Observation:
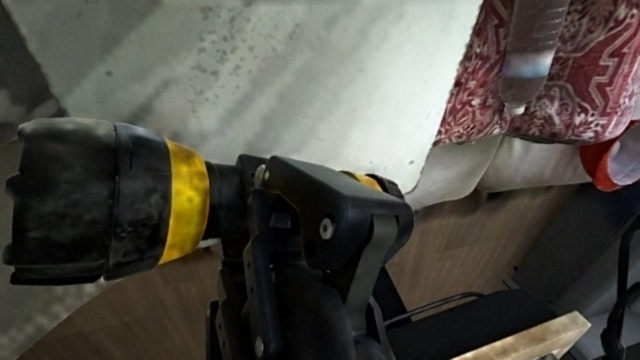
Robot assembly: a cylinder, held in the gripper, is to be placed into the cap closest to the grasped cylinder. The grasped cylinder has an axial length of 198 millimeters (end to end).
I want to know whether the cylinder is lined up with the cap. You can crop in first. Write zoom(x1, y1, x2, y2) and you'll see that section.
zoom(100, 30, 430, 360)
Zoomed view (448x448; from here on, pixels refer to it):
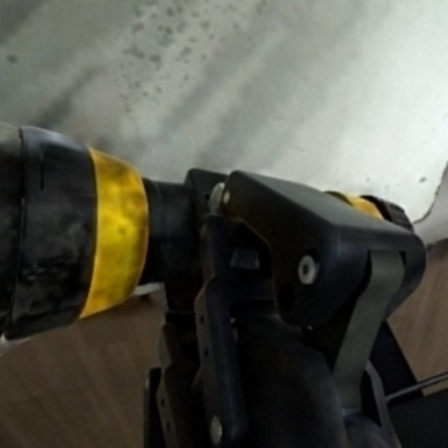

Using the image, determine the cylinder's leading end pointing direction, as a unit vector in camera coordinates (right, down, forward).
[0.75, 0.06, 0.65]

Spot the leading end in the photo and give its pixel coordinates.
(355, 234)

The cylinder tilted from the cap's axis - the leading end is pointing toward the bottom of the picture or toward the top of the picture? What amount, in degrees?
Up, 4°

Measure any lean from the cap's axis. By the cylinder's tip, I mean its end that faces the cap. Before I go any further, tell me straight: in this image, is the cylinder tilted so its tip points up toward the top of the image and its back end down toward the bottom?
Yes

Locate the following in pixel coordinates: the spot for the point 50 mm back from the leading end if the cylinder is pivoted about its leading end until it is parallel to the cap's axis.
(292, 225)

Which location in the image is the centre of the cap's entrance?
(361, 234)

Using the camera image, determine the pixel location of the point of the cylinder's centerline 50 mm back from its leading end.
(295, 233)

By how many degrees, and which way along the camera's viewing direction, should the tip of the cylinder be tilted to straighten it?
3° toward the camera

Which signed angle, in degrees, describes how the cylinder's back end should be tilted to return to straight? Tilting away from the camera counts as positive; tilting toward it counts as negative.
+3°

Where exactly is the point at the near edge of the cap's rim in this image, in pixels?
(391, 238)

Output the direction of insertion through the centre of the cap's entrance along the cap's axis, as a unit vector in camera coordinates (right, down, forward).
[0.78, 0.14, 0.62]

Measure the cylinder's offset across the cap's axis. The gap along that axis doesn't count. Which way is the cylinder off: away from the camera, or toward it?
toward

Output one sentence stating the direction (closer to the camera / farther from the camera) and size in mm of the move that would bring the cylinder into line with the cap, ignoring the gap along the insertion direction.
Move it 2.4 mm farther from the camera.

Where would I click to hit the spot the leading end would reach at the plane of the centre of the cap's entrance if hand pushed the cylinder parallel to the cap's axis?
(364, 235)
